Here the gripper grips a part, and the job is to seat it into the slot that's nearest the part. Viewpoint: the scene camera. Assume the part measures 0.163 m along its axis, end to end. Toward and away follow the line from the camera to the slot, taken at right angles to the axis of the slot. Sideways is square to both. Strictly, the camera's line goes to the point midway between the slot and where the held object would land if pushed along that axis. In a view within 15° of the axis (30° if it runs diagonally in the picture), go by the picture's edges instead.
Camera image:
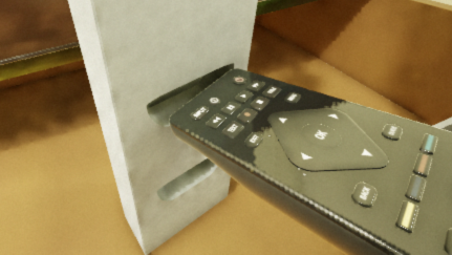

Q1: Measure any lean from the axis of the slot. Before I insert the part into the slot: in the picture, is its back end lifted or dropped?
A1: Lifted
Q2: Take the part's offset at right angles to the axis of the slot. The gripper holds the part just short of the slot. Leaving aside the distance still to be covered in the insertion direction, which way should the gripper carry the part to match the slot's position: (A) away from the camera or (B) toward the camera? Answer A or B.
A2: B
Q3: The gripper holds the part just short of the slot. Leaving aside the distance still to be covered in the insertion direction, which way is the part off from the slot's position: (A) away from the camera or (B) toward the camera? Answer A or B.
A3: A
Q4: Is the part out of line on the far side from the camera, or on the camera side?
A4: On the far side from the camera, 3.1 mm.
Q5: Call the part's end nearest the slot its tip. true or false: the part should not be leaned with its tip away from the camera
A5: false
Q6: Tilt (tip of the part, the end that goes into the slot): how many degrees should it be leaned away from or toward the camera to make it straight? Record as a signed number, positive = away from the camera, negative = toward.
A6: 2°
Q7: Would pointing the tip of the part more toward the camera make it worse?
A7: Yes
